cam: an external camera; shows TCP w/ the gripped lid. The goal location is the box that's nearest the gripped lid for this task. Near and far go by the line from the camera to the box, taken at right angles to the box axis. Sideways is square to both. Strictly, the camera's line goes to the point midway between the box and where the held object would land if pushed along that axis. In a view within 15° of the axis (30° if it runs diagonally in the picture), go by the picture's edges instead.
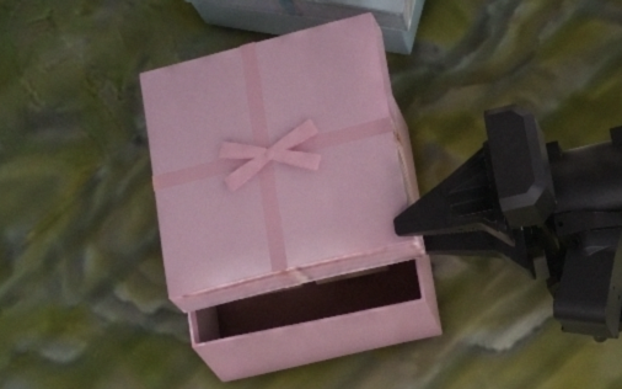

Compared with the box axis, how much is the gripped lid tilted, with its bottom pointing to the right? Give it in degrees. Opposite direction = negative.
3

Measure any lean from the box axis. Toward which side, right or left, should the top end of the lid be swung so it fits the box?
right

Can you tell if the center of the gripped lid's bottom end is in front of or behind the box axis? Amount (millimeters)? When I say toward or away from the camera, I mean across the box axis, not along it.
behind, 22.1 mm

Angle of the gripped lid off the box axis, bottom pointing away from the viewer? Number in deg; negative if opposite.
-2

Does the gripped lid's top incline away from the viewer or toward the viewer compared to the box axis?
away

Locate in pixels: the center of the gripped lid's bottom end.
[285, 170]

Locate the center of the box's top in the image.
[290, 213]

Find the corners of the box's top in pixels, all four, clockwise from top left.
[160, 129], [388, 81], [426, 301], [190, 349]

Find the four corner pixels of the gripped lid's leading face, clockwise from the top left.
[151, 88], [384, 29], [426, 256], [184, 314]

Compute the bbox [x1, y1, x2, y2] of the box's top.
[160, 81, 426, 349]

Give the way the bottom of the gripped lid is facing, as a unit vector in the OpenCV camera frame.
[0.23, 0.31, 0.92]

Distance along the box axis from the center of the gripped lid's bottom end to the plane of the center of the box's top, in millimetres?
10.6 mm

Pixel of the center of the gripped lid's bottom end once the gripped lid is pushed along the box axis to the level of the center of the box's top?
[288, 176]
